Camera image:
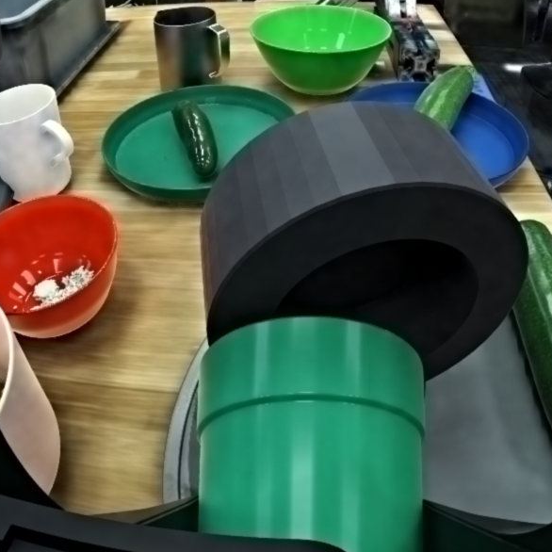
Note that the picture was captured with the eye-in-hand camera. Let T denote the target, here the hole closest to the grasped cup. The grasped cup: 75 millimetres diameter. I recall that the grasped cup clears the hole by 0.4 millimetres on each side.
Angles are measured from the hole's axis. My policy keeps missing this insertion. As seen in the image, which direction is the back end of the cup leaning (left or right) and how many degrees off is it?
Left, 12 degrees
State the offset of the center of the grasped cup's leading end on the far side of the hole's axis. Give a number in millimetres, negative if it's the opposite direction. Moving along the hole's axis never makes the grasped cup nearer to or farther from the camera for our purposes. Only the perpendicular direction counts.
4.1
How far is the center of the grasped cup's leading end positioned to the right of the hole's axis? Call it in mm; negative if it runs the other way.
-27.9
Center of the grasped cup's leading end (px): (311, 380)
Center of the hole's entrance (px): (378, 320)
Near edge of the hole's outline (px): (363, 246)
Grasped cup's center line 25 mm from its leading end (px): (310, 447)
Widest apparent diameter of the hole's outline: 219 px
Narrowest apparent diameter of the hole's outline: 127 px
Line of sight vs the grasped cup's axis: 60°
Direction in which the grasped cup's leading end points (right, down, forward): [0.01, -0.61, 0.80]
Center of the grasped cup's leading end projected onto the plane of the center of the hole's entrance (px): (303, 350)
